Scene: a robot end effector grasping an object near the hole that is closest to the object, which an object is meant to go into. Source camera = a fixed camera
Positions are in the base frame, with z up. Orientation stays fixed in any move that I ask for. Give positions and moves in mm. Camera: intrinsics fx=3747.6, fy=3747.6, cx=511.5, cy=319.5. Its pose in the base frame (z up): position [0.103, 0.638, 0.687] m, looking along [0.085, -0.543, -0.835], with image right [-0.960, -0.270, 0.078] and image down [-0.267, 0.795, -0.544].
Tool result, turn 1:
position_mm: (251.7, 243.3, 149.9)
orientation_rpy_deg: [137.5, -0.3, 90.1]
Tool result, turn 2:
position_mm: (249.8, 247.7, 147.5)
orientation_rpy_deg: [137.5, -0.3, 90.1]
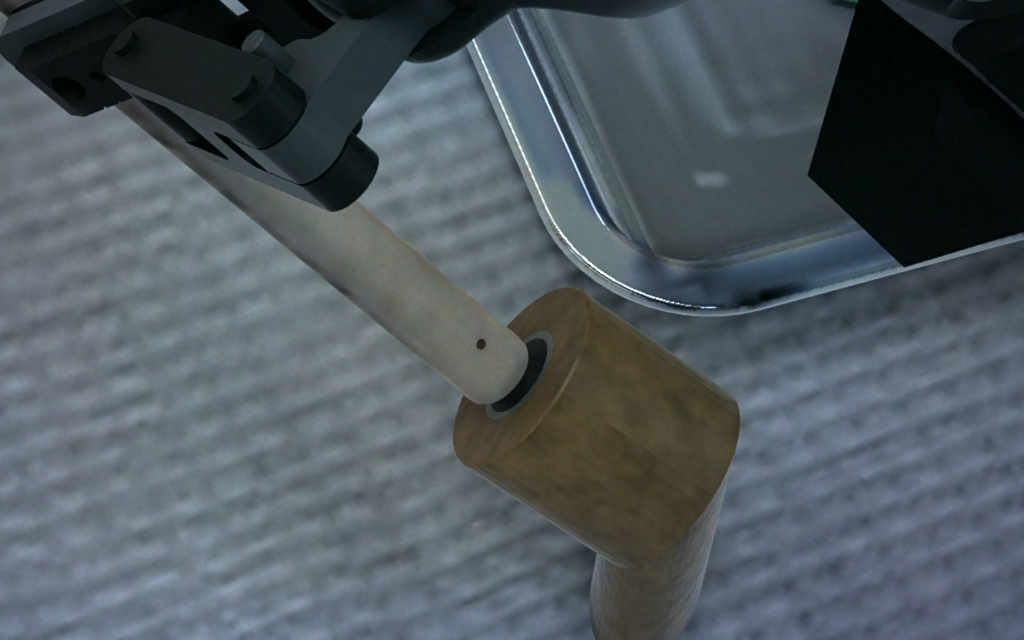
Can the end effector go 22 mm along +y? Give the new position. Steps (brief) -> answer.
Now at (249.8, 247.7, 147.5)
Move by (0.0, 22.0, 0.0)
x: 249.8 + 0.0 = 249.8
y: 247.7 + 22.0 = 269.7
z: 147.5 + 0.0 = 147.5
Final answer: (249.8, 269.7, 147.5)
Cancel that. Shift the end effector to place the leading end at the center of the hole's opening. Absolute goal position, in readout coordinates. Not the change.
(247.3, 245.2, 145.5)
